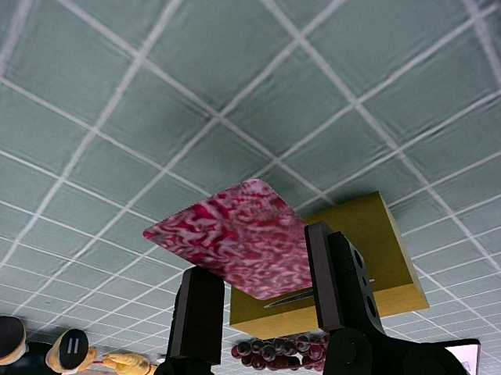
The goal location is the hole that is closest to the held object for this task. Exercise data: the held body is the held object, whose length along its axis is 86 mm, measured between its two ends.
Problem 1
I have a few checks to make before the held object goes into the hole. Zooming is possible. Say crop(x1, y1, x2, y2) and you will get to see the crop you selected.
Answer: crop(170, 90, 420, 340)
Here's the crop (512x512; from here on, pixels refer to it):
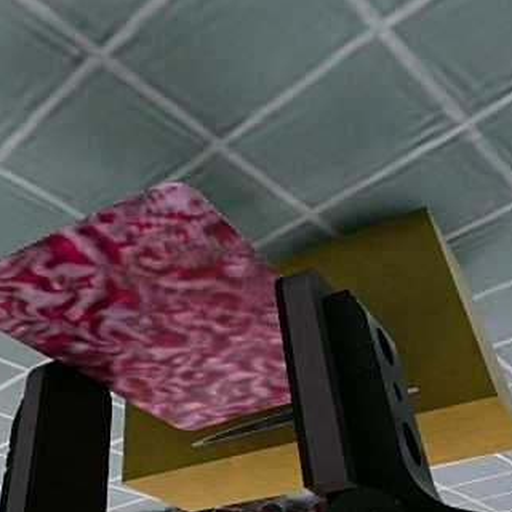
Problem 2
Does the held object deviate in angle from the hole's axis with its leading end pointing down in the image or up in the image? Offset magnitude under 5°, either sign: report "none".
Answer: none
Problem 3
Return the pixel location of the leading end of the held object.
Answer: (278,406)
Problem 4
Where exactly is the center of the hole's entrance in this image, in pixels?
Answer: (294,415)
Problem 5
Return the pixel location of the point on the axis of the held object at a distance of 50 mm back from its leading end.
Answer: (166,326)
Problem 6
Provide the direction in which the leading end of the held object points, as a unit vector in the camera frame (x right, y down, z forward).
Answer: [0.58, 0.54, 0.61]
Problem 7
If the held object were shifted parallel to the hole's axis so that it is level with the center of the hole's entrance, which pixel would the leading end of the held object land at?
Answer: (293,418)
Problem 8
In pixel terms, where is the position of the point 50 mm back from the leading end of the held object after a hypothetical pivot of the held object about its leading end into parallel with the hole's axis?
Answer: (167,325)
